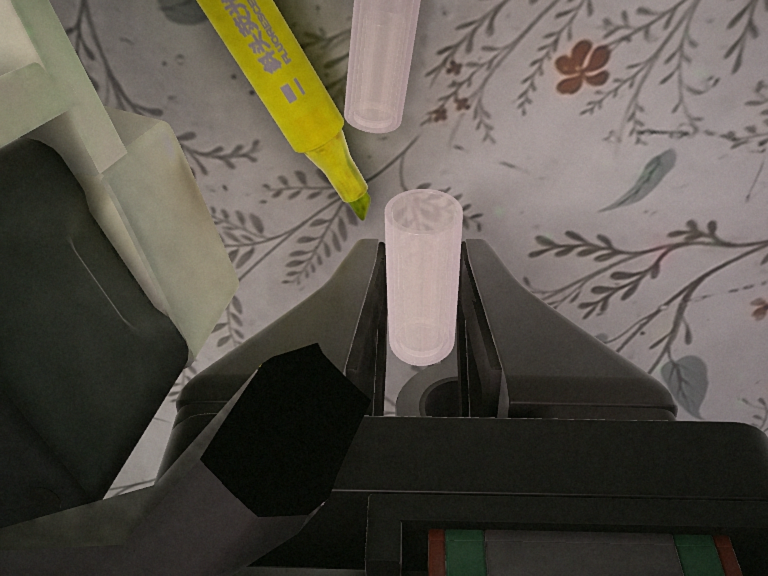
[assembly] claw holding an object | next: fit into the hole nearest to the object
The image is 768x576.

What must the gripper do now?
Tilt the object's rear end 3° away from the camera, pivoting on its leading end. Move the object 10 mm right. Then slide it straight in.
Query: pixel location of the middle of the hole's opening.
(463, 407)
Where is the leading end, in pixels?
(421, 342)
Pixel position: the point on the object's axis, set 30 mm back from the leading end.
(423, 237)
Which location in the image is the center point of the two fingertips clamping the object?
(421, 270)
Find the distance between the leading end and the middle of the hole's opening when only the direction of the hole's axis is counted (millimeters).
21 mm
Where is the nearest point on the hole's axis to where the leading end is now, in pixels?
(467, 344)
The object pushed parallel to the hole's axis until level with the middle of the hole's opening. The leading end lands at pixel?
(420, 405)
